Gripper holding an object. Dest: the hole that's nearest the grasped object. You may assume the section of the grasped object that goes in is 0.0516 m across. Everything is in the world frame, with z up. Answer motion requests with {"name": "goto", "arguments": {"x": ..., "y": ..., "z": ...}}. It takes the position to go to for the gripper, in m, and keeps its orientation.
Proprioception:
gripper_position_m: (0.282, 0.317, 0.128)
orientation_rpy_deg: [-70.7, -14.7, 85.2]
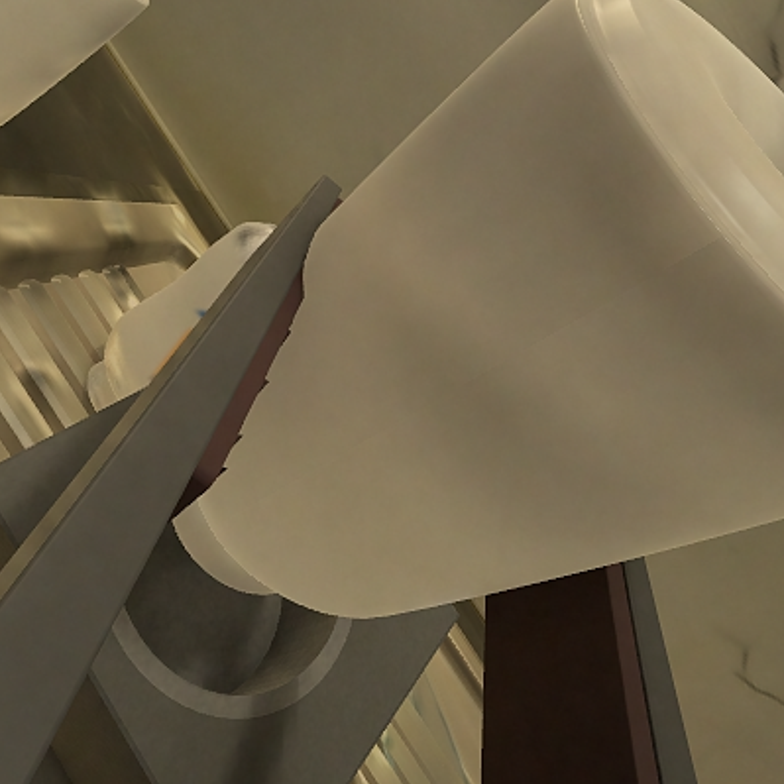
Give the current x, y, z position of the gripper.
(0.282, 0.317, 0.128)
